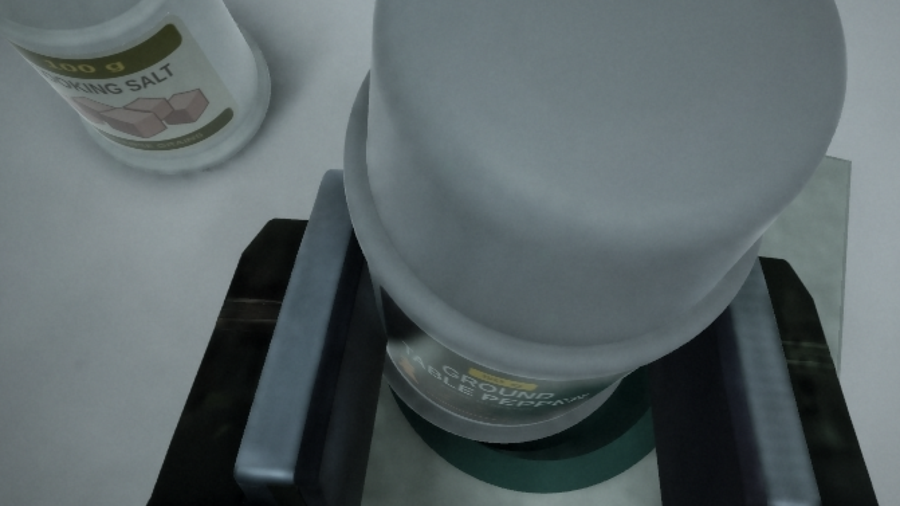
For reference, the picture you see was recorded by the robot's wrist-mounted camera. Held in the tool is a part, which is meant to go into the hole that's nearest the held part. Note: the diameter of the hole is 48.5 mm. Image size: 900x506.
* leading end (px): (503, 300)
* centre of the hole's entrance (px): (544, 319)
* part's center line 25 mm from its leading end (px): (524, 249)
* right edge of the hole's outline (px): (675, 321)
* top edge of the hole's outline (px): (542, 189)
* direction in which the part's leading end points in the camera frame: [-0.11, 0.30, 0.95]

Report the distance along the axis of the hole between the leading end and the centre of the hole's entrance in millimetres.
Hard to tell when looking along the axis: roughly 3 to 15 mm. A side view would settle it.
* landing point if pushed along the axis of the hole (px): (496, 309)
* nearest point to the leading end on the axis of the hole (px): (555, 310)

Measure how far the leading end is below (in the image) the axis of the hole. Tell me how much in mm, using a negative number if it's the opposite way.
-1

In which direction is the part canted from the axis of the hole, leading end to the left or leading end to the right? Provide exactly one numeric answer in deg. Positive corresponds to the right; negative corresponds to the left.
+1

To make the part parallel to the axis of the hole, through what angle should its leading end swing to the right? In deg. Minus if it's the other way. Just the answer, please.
-1

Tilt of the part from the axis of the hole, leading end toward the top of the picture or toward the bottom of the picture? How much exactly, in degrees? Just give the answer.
down, 5°

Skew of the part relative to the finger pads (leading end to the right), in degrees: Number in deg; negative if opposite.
-3
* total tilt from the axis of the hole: 5°
